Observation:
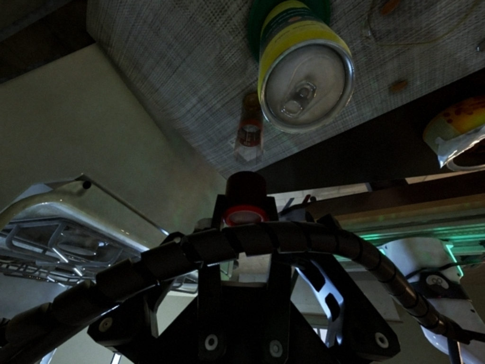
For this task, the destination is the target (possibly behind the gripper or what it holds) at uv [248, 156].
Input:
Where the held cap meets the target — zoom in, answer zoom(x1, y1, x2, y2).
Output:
zoom(190, 120, 320, 250)
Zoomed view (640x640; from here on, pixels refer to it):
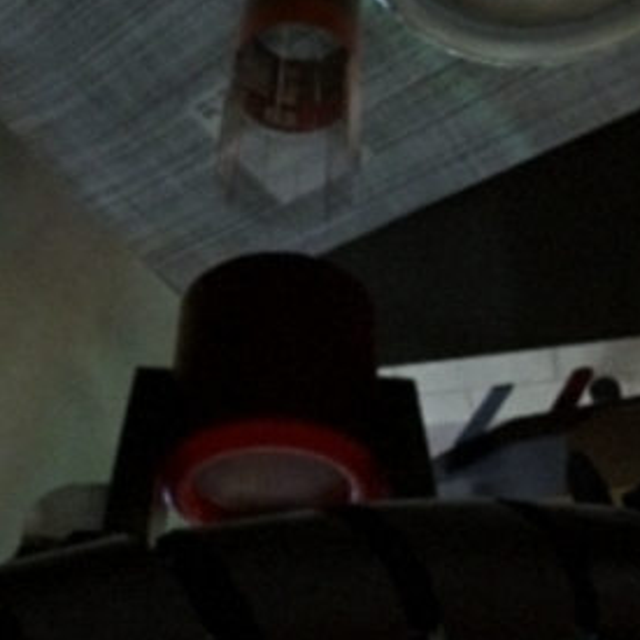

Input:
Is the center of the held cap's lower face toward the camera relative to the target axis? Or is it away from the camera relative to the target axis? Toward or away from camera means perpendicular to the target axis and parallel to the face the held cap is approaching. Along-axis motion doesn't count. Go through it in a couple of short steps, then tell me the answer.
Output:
Leading end at (276, 321), target at (285, 178)
Gap along the axis ≈ 38.3 mm
Pushed straight on, it lands at (288, 186)
Its miss has a component of 7.7 px away from the camera
Scale that way ≈ 3.35 px/mm
Offset = 7.7 / 3.35 = 2.3 mm
Answer: away

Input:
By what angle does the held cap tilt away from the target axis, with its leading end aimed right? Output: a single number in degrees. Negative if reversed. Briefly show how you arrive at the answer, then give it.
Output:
Leading end at (276, 321)
30 mm back along its center line: (275, 453)
If it were straight, that would be at (265, 457)
The difference has a component of 9.3 px right
At about 5.79 px/mm, that's 9.3 / 5.79 = 1.6 mm
Its rear end leans asin(1.6 / 30) = 3° that way, so its leading end points left
Answer: -3
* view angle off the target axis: 42°
